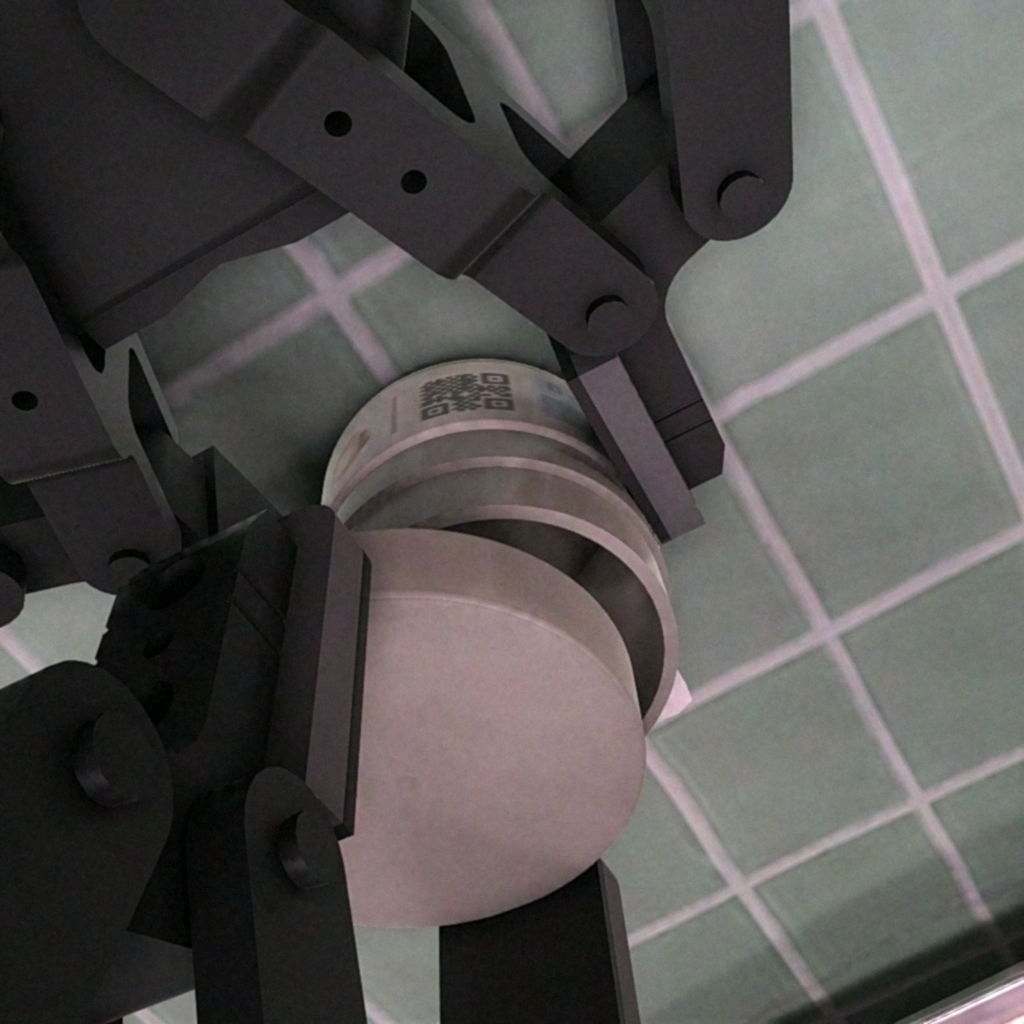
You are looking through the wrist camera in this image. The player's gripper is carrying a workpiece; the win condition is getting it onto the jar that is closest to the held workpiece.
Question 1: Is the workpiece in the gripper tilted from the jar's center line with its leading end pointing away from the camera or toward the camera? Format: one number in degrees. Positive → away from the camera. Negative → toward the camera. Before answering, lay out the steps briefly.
If it were straight, the workpiece would be seen about 38° from end-on
It's seen about 45° from end-on
Its back end leans 45 - 38 = 7° away from the camera, so its leading end points toward the camera
So: -7

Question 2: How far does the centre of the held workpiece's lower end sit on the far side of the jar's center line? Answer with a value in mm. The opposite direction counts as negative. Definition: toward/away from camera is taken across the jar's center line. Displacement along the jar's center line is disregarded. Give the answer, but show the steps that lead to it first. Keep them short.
Leading end at (408, 708), jar at (497, 667)
Gap along the axis ≈ 8.5 mm
Pushed straight on, it lands at (408, 666)
Its miss has a component of 6.9 px toward the camera
Scale that way ≈ 6.57 px/mm
Offset = 6.9 / 6.57 = 1.1 mm
So: -1.1

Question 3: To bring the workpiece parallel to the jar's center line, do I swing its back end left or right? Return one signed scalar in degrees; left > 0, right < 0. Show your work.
Leading end at (408, 708)
10 mm back along its center line: (407, 773)
If it were straight, that would be at (409, 765)
The difference has a component of 2.2 px left
At about 9.1 px/mm, that's 2.2 / 9.1 = 0.2 mm
Its back end leans asin(0.2 / 10) = 1° that way, so its leading end points right
So: -1

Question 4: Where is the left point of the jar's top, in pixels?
(310, 679)

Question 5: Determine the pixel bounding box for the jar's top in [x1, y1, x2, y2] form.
[310, 505, 678, 807]

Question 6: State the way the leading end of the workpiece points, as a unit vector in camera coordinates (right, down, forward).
[-0.06, -0.58, 0.81]

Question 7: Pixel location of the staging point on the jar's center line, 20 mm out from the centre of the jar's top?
(509, 774)

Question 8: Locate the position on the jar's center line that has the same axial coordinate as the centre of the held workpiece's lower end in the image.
(502, 709)
